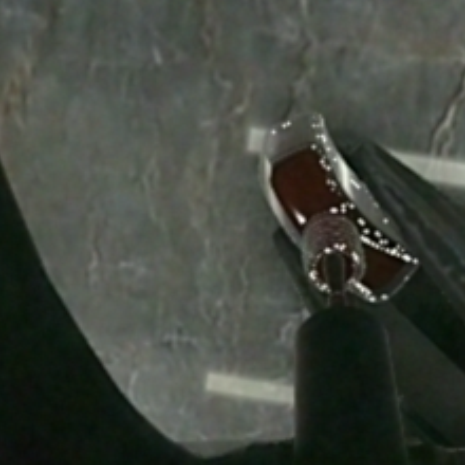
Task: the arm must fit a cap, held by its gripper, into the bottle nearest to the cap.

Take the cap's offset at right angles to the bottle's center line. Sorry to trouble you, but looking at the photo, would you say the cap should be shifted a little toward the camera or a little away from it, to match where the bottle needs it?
away

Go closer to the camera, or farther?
Farther.

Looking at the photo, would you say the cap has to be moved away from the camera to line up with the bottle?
Yes

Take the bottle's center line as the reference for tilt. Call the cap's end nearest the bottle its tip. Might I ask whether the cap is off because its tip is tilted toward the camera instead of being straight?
Yes

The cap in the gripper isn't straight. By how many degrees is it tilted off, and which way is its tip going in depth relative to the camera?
5°, tip toward the camera

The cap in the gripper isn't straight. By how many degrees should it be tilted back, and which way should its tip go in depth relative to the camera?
5°, tip away from the camera
